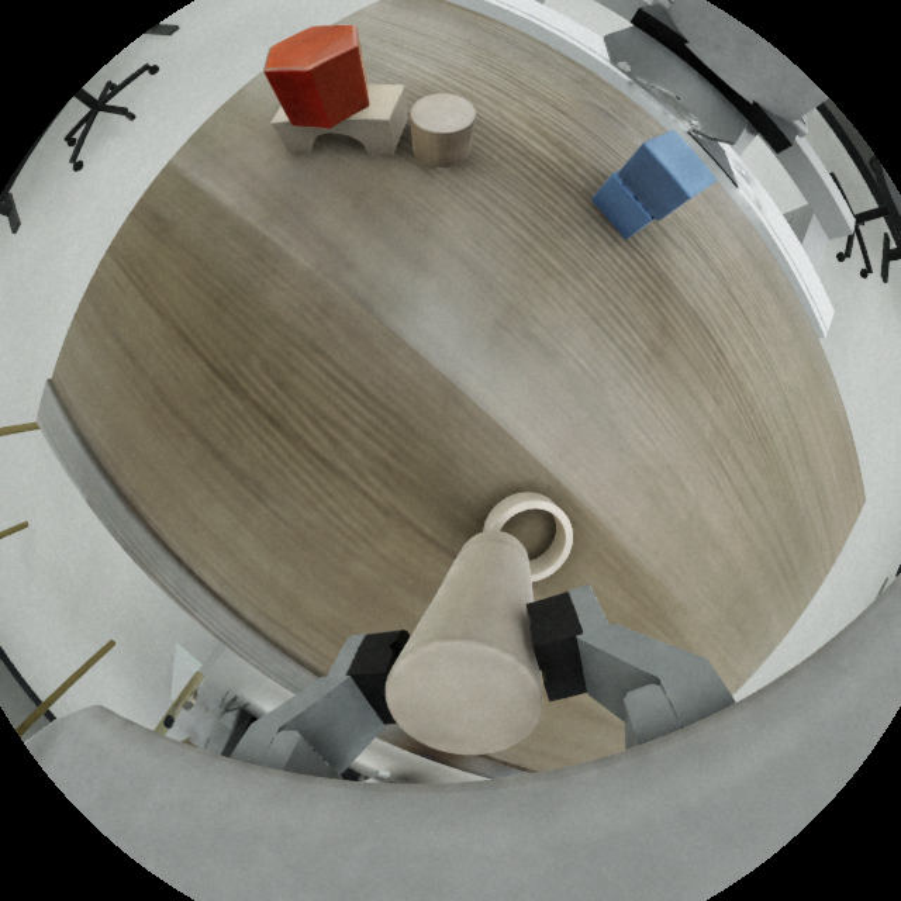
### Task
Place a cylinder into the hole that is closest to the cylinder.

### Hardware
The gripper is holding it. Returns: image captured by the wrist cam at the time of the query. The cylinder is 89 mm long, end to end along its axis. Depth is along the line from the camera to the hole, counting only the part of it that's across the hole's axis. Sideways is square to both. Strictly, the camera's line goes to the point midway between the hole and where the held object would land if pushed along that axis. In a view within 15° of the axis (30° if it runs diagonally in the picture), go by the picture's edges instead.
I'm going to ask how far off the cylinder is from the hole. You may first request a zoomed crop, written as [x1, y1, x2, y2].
[330, 490, 680, 840]
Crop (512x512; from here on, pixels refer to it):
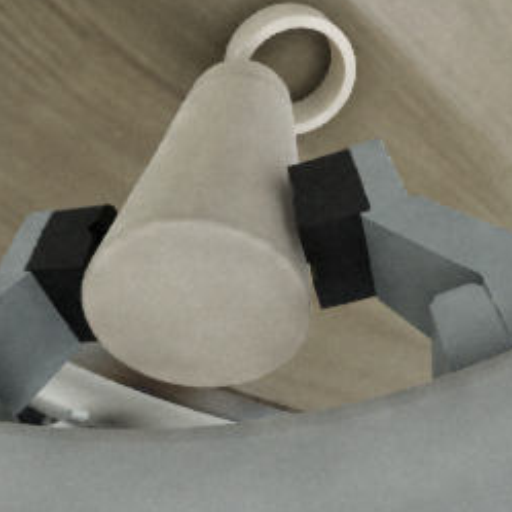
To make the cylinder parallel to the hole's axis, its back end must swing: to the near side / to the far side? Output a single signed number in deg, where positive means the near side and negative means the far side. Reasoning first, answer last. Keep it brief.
Leading end at [239, 109]
50 mm back along its center line: [223, 186]
If it were straight, that would be at [277, 221]
The difference has a component of 48.0 px to the near side
At about 3.91 px/mm, that's 48.0 / 3.91 = 12.3 mm
Its back end leans asin(12.3 / 50) = 14° that way, so its leading end points to the far side
Answer: -14
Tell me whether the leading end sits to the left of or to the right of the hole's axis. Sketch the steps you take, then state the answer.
Leading end at [239, 109], hole at [295, 78]
Gap along the axis ≈ 13.1 mm
Pushed straight in, it lands at [232, 90]
Its miss has a component of 61.8 px left
Scale that way ≈ 3.29 px/mm
Offset = 61.8 / 3.29 = 18.8 mm
Answer: left
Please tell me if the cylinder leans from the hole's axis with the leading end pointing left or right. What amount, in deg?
right, 7°
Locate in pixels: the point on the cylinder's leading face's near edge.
[217, 62]
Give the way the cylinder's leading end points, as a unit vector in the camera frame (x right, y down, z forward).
[0.17, 0.02, 0.99]
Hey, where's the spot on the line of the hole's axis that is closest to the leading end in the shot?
[306, 96]
